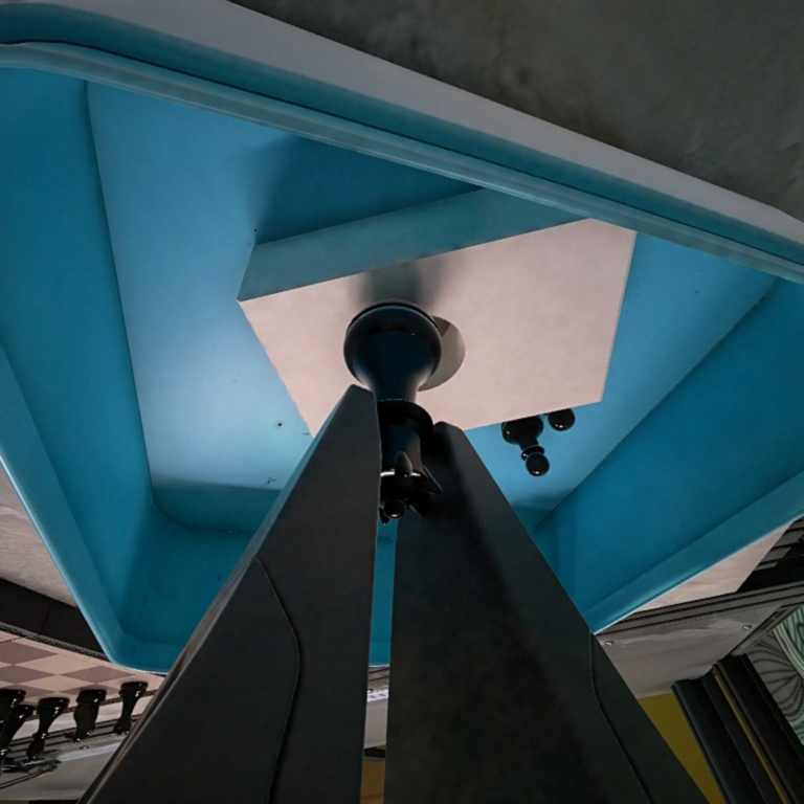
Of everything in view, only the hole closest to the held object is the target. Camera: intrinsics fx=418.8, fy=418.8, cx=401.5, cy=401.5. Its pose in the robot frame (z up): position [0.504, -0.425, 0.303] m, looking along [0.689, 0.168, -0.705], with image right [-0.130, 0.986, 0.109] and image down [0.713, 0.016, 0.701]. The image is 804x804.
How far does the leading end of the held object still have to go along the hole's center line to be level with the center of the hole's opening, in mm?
8.0 mm

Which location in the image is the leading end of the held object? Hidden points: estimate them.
(392, 338)

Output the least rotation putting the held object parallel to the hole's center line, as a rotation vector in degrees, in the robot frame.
[-5, 0, 0]

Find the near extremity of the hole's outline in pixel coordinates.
(410, 315)

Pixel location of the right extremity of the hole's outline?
(465, 347)

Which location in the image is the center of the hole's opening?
(417, 356)

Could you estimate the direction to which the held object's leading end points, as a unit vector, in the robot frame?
[-0.01, 0.09, -1.00]

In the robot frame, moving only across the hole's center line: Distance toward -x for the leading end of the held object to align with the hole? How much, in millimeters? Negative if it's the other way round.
-10.8

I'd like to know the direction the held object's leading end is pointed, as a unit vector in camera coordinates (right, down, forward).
[-0.02, -0.70, 0.71]

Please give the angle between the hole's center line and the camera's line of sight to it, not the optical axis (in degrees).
39

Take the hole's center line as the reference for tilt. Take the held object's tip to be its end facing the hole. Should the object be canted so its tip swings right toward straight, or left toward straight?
Left

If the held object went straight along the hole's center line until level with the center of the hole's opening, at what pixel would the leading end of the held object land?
(389, 316)

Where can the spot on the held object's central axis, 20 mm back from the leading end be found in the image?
(393, 406)

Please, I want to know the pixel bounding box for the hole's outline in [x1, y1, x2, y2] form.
[368, 314, 465, 392]

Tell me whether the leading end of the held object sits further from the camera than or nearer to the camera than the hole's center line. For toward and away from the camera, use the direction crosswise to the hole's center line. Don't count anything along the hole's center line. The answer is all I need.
nearer

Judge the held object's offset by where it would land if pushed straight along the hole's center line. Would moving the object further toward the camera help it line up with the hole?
No

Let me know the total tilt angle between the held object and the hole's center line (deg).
5
